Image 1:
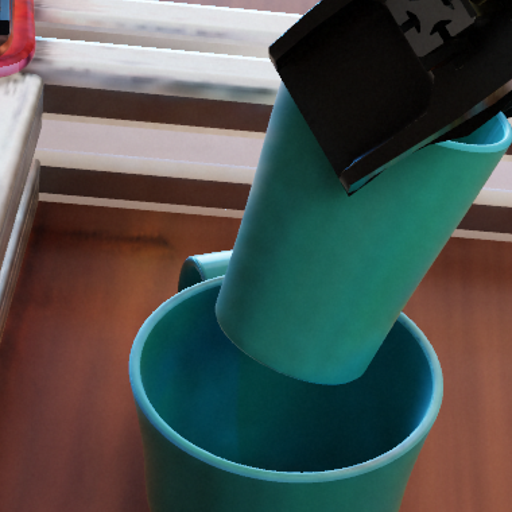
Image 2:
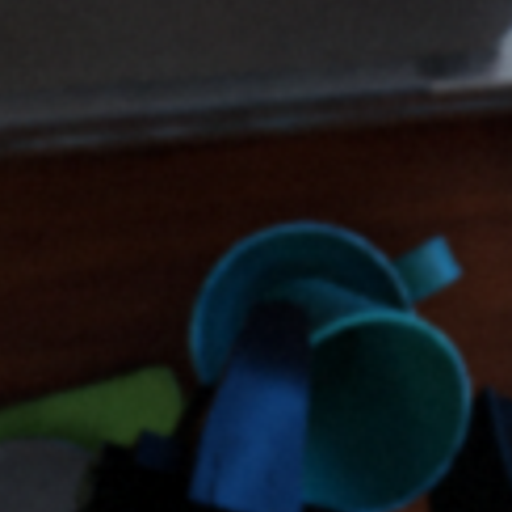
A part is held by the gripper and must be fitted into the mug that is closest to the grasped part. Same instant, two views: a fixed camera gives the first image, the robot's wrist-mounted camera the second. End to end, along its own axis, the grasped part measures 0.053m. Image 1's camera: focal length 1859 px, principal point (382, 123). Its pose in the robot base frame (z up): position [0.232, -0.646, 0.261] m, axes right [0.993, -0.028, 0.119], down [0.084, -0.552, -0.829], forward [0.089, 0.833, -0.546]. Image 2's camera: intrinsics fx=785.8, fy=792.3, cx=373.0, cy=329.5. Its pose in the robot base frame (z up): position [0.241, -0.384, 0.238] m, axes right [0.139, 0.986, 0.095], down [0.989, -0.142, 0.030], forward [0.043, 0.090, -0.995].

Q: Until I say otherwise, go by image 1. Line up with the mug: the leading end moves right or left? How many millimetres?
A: 0.3 mm right

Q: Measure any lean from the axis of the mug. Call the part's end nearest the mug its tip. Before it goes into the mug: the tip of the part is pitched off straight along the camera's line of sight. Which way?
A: Toward the lens

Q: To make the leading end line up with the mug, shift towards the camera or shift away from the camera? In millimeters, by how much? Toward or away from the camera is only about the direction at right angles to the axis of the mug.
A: 0.3 mm away

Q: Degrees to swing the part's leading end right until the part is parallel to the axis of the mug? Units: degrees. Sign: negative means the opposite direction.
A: 16

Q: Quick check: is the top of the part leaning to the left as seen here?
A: No.
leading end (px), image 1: (289, 338)
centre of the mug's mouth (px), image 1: (287, 366)
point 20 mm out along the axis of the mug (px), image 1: (298, 281)
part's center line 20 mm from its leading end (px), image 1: (331, 247)
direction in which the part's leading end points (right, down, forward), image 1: [-0.39, 0.86, 0.33]
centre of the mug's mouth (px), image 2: (304, 337)
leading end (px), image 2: (303, 337)
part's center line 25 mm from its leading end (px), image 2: (330, 370)
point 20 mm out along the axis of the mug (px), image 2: (304, 340)
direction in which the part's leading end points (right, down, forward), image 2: [-0.32, -0.28, 0.90]
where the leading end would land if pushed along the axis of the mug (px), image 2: (303, 336)
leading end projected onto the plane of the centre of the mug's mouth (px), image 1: (286, 367)
